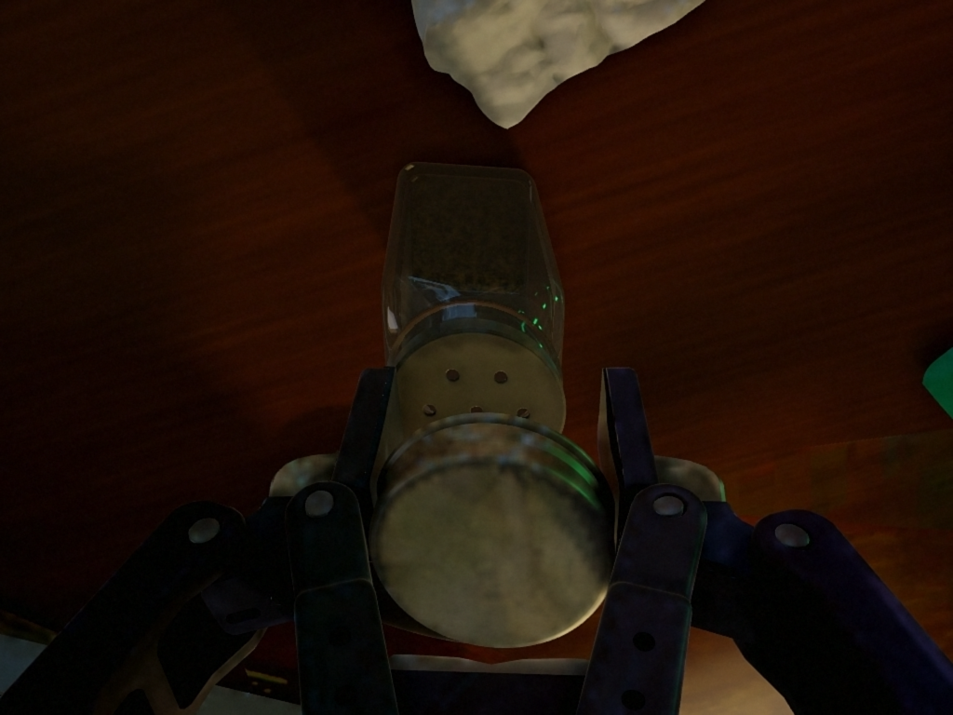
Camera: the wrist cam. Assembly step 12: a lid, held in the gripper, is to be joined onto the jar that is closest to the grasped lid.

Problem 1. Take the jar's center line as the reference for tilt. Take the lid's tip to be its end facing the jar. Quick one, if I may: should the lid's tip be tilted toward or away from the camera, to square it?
Toward
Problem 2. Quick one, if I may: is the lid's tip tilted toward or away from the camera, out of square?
Away
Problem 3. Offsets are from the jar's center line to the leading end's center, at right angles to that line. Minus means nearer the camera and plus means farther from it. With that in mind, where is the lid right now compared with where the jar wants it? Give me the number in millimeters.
+1 mm
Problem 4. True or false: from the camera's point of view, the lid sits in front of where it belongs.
False
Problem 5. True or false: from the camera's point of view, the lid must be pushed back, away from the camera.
False
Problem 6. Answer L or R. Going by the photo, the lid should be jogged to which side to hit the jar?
L
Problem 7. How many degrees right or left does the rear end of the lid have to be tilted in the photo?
5° right.
